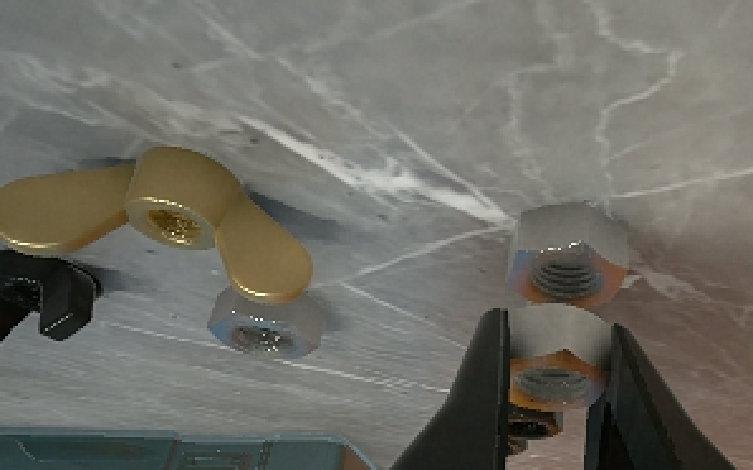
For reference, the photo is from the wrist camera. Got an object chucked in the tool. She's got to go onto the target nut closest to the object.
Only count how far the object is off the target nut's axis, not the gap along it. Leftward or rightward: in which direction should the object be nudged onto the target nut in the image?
Rightward

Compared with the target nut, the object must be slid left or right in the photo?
Right

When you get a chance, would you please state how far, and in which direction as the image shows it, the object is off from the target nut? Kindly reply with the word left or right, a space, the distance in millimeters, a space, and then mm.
left 2.1 mm

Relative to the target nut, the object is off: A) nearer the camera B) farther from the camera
B

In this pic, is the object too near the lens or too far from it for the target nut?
Too far

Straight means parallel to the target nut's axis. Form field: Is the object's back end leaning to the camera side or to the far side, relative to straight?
The back end leans 3.9° to the camera side.

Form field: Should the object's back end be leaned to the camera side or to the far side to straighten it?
The back end should be leaned 3.9° to the far side.

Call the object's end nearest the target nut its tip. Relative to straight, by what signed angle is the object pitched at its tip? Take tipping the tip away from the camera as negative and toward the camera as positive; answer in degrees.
-3.9°
